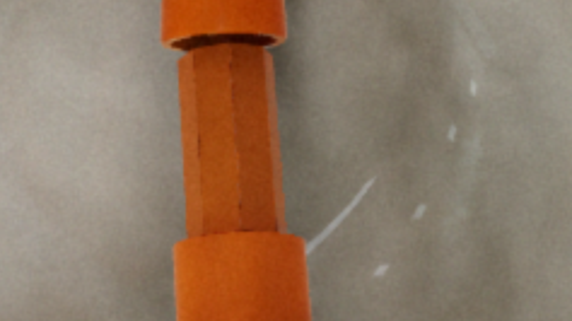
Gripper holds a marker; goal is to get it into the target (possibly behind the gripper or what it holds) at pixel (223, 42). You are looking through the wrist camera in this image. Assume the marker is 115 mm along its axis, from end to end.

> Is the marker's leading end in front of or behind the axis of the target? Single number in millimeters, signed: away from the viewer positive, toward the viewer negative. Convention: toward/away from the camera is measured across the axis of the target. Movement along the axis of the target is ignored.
+3
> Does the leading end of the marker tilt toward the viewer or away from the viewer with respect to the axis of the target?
Away
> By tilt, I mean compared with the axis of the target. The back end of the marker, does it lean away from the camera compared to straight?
No
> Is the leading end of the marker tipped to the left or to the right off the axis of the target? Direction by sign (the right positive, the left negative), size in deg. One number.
-2.1
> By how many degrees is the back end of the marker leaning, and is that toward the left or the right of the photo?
2.1°, toward the right.
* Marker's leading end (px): (224, 58)
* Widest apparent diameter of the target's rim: 107 px
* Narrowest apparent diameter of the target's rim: 18 px
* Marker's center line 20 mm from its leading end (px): (234, 194)
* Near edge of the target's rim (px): (222, 33)
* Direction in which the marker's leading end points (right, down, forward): [-0.01, -0.96, 0.29]
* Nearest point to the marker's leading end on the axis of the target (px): (223, 55)
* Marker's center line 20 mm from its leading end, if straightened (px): (228, 198)
